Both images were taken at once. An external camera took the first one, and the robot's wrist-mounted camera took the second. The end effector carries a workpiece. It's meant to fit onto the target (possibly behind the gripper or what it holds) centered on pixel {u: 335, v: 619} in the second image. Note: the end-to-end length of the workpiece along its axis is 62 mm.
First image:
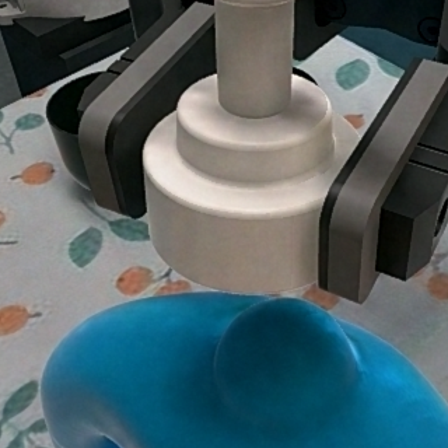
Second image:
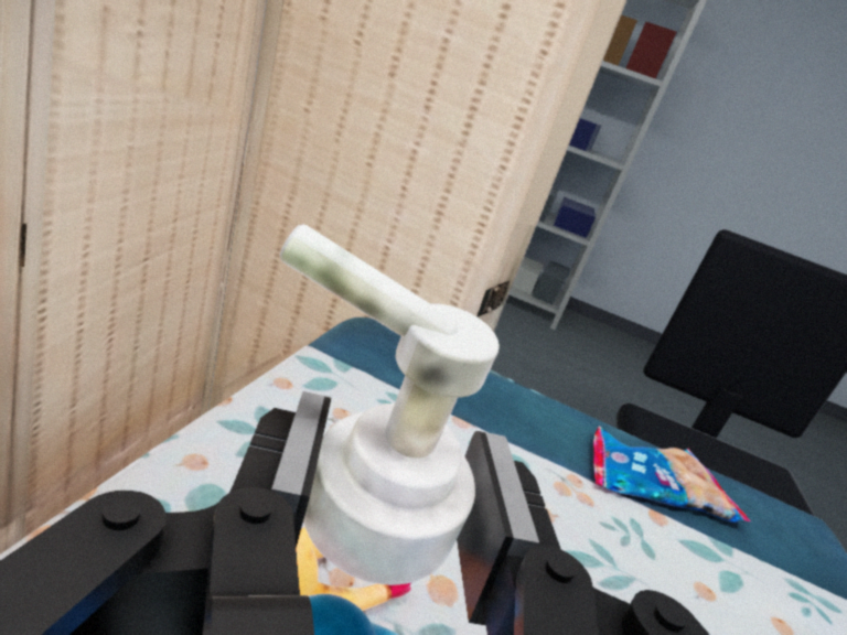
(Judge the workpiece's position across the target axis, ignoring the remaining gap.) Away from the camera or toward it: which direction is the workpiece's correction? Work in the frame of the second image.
Toward the camera.

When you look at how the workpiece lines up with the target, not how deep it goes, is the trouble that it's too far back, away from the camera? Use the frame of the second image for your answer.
Yes

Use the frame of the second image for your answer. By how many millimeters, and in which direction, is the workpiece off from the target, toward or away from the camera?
4 mm away from the camera

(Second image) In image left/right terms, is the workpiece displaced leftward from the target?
No

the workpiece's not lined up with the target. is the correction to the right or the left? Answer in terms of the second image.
to the left

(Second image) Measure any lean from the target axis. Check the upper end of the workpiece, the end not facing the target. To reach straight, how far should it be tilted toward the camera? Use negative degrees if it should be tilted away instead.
-6.7°

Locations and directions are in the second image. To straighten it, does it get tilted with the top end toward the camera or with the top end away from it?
Top away
